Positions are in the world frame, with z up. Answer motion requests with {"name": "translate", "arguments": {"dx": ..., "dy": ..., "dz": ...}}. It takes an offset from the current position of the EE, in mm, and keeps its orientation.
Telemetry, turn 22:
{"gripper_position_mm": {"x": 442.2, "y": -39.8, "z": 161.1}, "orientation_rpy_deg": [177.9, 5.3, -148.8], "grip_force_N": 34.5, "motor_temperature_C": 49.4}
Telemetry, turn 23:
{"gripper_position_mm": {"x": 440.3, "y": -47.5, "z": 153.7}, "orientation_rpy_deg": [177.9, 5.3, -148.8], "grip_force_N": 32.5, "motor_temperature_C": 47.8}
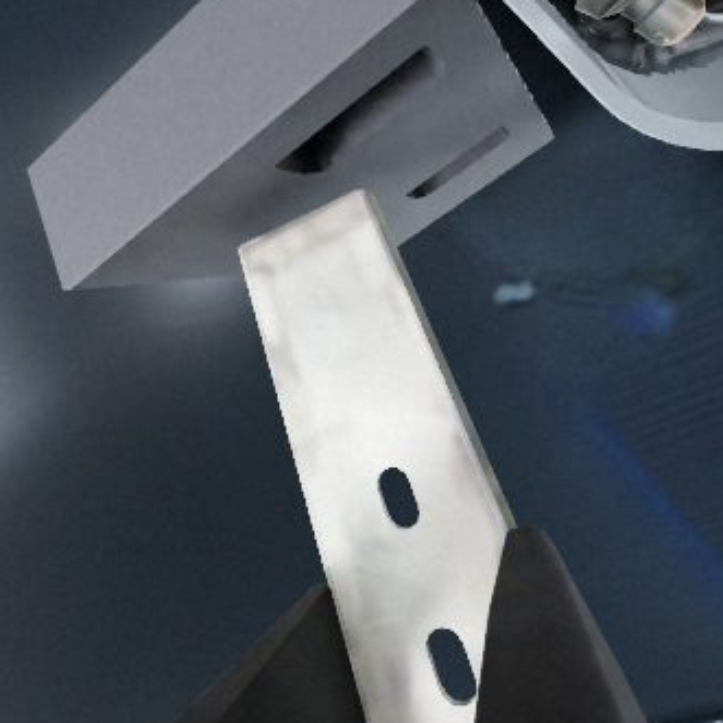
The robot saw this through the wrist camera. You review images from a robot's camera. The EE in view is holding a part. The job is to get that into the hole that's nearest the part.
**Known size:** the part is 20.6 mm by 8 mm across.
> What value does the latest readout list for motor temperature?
47.8 C
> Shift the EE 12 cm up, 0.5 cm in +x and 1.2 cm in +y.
{"name": "translate", "arguments": {"dx": 5.0, "dy": 12.0, "dz": 120.0}}
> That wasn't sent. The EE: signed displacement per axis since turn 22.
{"x": -1.9, "y": -7.7, "z": -7.4}
